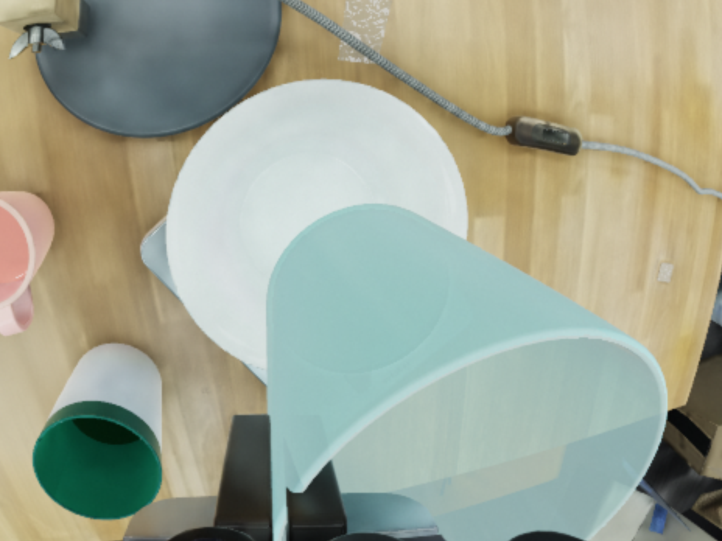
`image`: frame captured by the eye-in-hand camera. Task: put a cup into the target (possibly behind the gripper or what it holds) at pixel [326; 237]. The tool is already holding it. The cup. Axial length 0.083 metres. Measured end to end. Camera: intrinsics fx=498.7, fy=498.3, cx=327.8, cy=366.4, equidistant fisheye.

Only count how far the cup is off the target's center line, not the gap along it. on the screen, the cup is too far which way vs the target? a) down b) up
b
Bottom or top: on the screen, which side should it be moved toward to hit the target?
bottom
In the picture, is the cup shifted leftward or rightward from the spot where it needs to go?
It's shifted leftward.
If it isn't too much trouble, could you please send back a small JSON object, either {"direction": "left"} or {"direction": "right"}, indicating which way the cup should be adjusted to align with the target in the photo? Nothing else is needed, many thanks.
{"direction": "right"}
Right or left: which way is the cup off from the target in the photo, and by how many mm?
Left, 14 mm
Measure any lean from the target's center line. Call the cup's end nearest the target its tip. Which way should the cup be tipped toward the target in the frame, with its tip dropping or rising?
dropping
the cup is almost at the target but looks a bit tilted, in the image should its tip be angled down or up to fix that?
its tip should be angled down.
